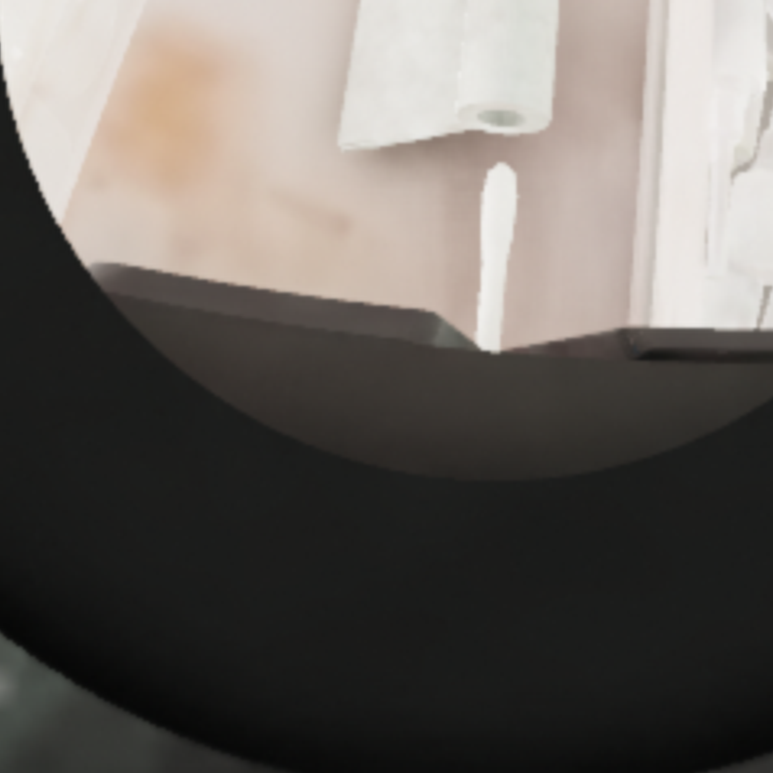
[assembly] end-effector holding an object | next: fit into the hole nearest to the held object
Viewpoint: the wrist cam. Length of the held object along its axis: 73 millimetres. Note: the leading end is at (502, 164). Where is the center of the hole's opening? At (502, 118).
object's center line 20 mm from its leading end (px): (490, 318)
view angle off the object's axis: 73°
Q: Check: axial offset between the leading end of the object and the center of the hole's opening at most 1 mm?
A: no
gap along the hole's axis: 0.0080 m
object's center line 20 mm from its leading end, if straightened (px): (489, 318)
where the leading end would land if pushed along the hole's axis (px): (507, 106)
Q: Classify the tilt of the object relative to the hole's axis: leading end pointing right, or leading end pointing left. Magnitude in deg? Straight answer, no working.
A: 0°
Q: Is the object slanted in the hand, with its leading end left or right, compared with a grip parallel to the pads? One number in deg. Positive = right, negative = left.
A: 0
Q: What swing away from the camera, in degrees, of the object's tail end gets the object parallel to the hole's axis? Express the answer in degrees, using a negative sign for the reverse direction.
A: 0
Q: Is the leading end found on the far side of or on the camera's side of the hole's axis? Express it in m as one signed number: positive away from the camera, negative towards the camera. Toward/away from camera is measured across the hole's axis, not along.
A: -0.0048
